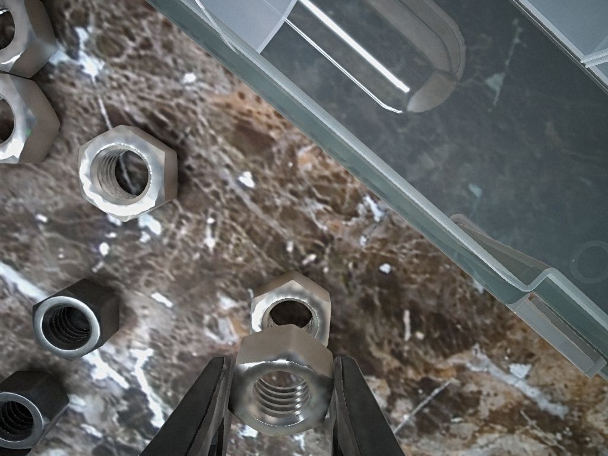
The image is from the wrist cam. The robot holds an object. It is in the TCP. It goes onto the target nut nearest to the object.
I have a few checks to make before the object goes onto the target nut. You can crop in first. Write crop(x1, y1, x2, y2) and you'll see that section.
crop(190, 250, 380, 440)
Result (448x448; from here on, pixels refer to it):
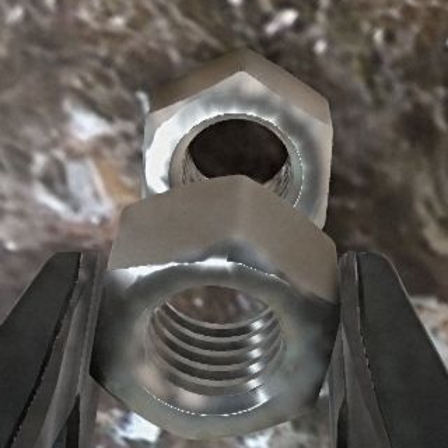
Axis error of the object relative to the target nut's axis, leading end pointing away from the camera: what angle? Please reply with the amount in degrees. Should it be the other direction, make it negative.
-9.9
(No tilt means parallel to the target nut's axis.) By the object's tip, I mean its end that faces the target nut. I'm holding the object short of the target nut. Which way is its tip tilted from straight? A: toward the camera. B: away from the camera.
A
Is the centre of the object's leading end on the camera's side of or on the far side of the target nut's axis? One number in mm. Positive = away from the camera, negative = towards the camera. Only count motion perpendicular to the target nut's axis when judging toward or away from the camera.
+4.7
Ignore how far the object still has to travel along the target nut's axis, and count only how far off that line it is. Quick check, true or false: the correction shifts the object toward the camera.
True
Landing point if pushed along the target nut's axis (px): [225, 209]
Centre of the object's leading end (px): [219, 267]
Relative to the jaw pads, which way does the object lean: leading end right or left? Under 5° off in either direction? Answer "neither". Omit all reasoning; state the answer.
neither
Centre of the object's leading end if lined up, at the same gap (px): [230, 229]
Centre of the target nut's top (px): [235, 176]
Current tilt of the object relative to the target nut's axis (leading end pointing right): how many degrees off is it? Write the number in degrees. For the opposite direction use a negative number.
-1.2
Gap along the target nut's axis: 13.6 mm
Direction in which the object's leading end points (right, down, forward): [0.00, -0.36, 0.93]
